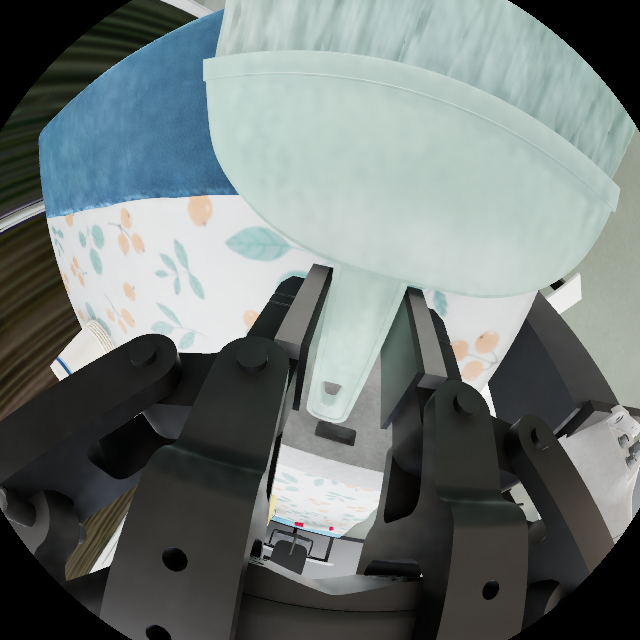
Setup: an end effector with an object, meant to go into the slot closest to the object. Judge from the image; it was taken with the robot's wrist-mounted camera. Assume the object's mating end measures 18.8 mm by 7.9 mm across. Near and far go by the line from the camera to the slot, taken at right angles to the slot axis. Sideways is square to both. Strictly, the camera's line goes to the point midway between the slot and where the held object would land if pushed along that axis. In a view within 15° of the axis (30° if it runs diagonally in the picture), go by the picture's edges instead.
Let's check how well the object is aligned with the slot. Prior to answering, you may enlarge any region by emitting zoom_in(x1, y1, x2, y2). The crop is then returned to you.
zoom_in(240, 290, 440, 490)
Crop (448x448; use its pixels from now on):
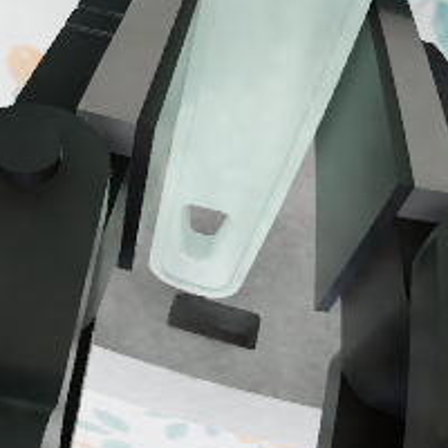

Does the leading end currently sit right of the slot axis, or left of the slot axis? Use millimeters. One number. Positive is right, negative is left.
-8.3

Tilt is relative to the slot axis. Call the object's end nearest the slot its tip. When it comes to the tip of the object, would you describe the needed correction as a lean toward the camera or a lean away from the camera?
Toward

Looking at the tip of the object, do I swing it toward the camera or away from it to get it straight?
Toward

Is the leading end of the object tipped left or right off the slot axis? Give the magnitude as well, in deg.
1° left

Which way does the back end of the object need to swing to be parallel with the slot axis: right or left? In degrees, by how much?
1° left
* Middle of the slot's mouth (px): (215, 320)
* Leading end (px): (192, 276)
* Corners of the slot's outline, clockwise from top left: (177, 290), (262, 314), (254, 350), (165, 324)
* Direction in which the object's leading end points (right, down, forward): [-0.17, 0.76, 0.63]
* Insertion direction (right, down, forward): [-0.17, 0.79, 0.59]
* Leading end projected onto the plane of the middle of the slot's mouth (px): (180, 311)
